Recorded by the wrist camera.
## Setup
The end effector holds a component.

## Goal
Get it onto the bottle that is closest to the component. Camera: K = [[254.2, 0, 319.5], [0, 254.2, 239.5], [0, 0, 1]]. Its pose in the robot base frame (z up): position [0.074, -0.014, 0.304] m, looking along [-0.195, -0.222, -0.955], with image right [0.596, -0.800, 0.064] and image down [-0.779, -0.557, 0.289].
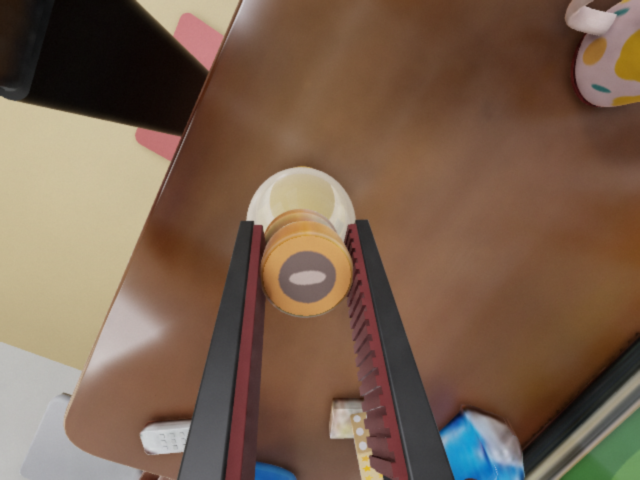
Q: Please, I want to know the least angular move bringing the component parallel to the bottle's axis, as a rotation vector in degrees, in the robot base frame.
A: [-2, 0, 0]

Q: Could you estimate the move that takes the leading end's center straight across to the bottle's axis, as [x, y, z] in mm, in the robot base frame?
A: [-1.2, 1.5, 0.0]

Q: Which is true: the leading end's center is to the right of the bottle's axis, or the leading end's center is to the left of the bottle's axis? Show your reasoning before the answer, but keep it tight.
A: Leading end at [305, 262], bottle at [301, 251]
Gap along the axis ≈ 12.9 mm
Pushed straight on, it lands at [305, 250]
Its miss has a component of 4.3 px to the right
Scale that way ≈ 2.32 px/mm
Offset = 4.3 / 2.32 = 1.9 mm
Final answer: right

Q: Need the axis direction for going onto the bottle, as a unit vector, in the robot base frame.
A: [0.00, 0.00, -1.00]

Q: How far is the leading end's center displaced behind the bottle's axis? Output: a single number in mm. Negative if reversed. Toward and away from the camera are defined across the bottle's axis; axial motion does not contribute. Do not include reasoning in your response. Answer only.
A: -0.1

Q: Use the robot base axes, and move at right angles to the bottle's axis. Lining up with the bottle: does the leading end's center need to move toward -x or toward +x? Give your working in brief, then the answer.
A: Move to the right ≈ -1.9 mm, along [0.59, -0.81, 0.00]
Move away from the viewer ≈ 0.1 mm, along [-0.81, -0.59, 0.00]
x: -1.9 × 0.59 + 0.1 × -0.81 = -1.2 mm
Final answer: -x
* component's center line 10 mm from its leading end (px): [307, 273]
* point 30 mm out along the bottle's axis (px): [300, 282]
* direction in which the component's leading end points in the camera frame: [-0.09, -0.30, 0.95]
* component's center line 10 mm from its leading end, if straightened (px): [306, 272]
